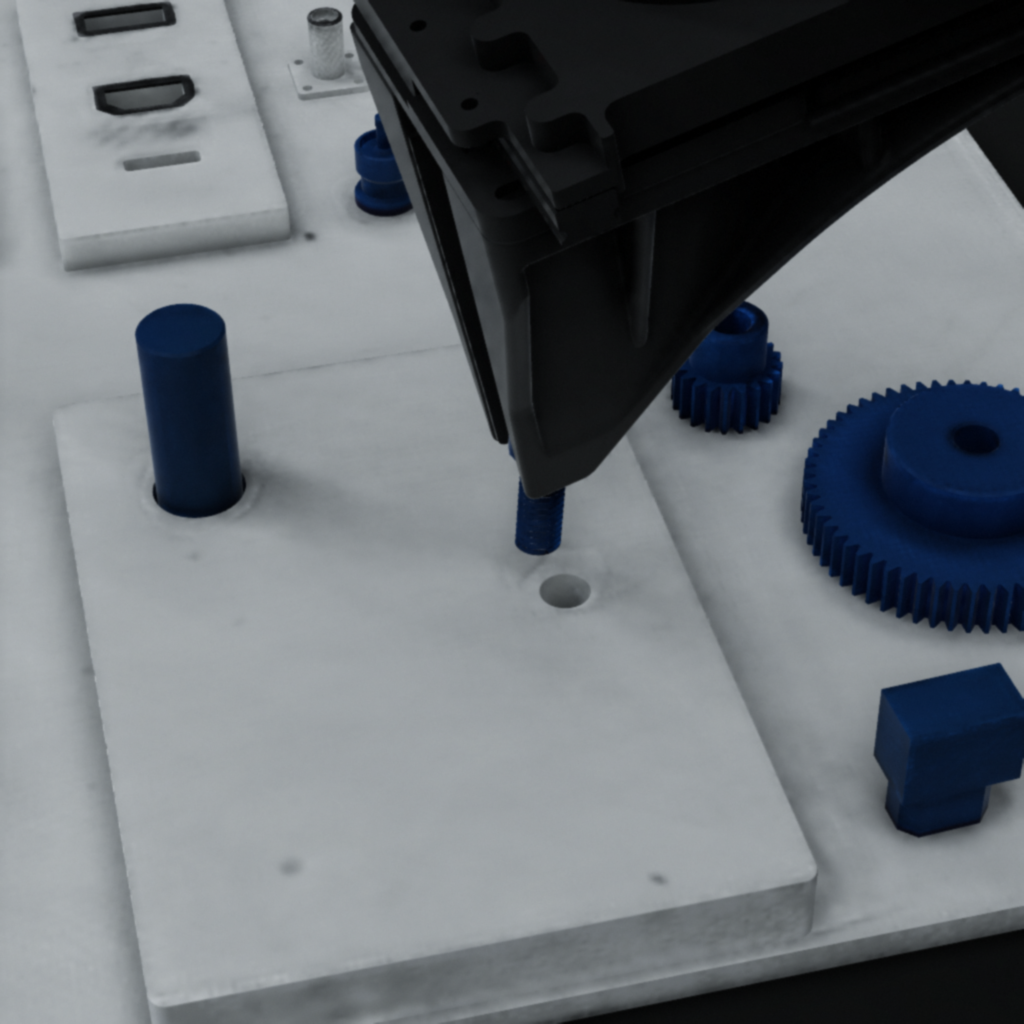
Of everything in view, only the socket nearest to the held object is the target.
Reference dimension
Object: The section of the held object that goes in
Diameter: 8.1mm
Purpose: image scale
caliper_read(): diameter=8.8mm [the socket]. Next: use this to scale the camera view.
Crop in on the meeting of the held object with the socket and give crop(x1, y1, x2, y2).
crop(460, 460, 630, 630)
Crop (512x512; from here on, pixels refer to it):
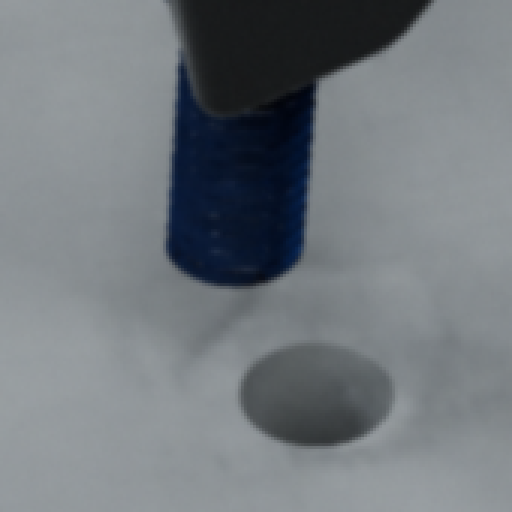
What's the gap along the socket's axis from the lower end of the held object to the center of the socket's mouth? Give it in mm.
7 mm
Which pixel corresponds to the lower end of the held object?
(234, 246)
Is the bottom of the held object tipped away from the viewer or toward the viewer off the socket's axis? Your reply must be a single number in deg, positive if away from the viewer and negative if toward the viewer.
-2
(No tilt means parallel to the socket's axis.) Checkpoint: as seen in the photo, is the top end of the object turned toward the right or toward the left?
right
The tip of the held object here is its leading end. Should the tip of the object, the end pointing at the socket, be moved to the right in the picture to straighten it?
Yes
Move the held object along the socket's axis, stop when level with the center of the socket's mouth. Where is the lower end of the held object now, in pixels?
(235, 332)
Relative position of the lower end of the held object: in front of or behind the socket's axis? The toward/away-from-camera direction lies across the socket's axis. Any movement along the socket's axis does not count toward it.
Behind
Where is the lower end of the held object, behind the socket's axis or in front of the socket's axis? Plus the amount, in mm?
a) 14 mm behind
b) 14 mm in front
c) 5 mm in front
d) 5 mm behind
d
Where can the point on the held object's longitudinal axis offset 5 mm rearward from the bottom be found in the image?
(239, 179)
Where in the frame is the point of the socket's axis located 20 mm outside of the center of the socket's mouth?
(317, 133)
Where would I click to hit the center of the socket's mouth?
(316, 392)
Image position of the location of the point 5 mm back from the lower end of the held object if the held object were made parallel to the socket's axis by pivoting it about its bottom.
(234, 181)
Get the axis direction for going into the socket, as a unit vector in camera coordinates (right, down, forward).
[0.01, 0.76, 0.65]
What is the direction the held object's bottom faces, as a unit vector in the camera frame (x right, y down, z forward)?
[-0.05, 0.78, 0.62]
